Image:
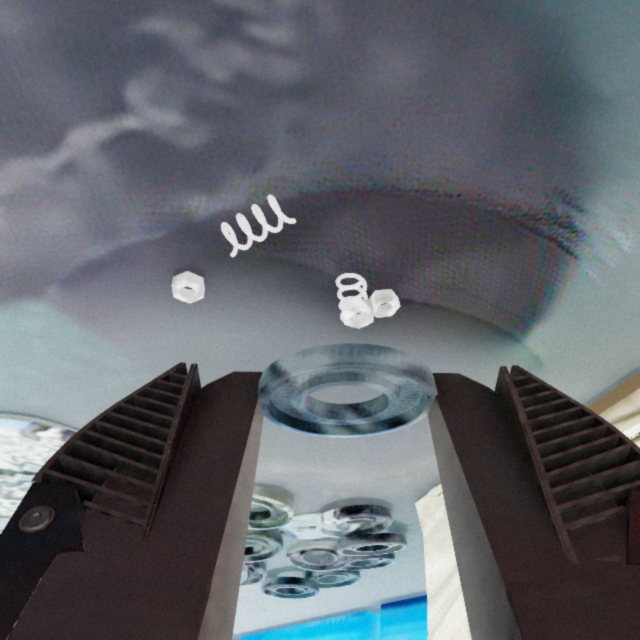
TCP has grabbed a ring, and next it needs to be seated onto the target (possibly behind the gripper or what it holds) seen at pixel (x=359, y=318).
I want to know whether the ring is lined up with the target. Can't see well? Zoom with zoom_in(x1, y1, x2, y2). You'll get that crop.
zoom_in(220, 270, 480, 530)
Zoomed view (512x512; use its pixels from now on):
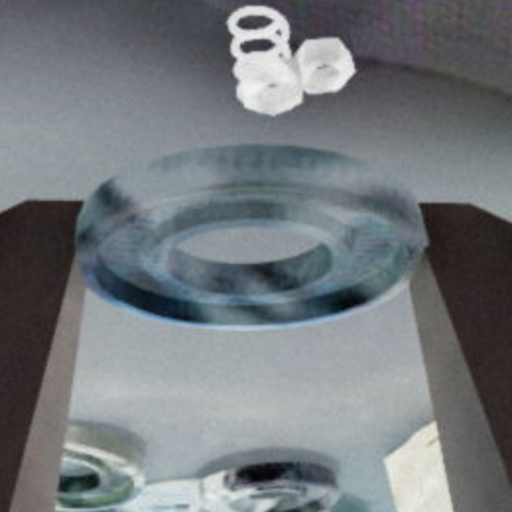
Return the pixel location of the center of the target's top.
(274, 95)
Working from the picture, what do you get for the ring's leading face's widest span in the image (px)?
344 px
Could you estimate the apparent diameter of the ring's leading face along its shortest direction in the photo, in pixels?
149 px
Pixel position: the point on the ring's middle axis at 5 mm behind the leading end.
(249, 263)
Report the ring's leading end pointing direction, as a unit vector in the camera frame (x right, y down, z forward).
[0.00, -0.84, 0.55]
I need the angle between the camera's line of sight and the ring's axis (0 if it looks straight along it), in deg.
64.7°
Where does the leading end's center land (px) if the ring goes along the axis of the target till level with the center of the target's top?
(234, 106)
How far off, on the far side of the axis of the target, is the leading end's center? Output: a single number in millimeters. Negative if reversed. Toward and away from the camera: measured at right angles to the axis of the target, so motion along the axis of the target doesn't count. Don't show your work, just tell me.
1.1
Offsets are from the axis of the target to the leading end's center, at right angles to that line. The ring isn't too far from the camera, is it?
Yes, it is.
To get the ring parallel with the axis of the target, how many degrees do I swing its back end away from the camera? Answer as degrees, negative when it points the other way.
-8.5
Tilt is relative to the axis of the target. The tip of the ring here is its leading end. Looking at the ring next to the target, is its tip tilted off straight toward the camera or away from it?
Its tip is tilted off toward the camera.
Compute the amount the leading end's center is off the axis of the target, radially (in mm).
6.5 mm
